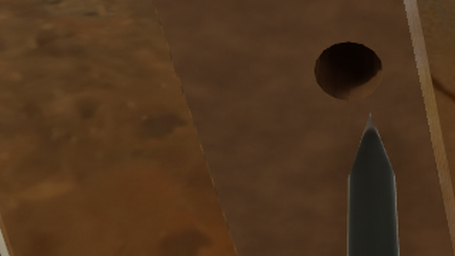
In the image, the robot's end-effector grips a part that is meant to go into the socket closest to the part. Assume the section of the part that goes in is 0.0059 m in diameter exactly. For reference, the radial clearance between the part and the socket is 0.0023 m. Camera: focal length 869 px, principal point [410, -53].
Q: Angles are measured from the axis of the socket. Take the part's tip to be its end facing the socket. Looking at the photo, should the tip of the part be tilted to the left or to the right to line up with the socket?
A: To the right.
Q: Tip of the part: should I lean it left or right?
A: Right.
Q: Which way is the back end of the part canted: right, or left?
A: It's canted right.
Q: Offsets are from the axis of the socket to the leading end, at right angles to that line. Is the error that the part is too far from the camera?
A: No
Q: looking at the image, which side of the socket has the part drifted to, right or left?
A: right
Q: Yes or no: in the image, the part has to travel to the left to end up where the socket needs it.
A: Yes
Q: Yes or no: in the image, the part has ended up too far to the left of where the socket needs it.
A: No
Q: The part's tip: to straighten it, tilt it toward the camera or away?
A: Away, by 8°.
